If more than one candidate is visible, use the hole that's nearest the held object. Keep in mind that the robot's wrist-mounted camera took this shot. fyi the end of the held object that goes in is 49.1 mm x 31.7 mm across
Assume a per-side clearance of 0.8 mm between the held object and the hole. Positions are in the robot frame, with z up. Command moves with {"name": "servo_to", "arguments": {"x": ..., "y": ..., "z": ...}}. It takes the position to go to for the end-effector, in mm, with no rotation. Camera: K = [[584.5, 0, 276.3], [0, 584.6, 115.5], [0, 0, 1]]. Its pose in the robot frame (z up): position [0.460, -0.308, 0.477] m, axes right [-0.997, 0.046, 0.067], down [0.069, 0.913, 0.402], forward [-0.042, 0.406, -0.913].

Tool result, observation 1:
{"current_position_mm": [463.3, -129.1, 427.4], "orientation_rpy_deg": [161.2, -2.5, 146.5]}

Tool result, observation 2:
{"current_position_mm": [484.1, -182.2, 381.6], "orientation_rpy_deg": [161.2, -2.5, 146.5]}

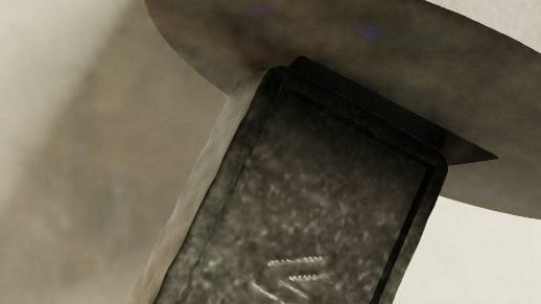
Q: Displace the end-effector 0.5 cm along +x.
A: {"name": "servo_to", "arguments": {"x": 489.1, "y": -182.2, "z": 381.6}}
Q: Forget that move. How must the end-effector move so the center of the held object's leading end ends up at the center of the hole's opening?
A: {"name": "servo_to", "arguments": {"x": 476.1, "y": -180.3, "z": 383.0}}
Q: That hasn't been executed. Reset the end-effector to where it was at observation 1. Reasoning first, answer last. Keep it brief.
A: Now at [484.1, -182.2, 381.6]
Move by [-20.8, 53.1, 45.8]
x: 484.1 - 20.8 = 463.3
y: -182.2 + 53.1 = -129.1
z: 381.6 + 45.8 = 427.4
So: {"name": "servo_to", "arguments": {"x": 463.3, "y": -129.1, "z": 427.4}}
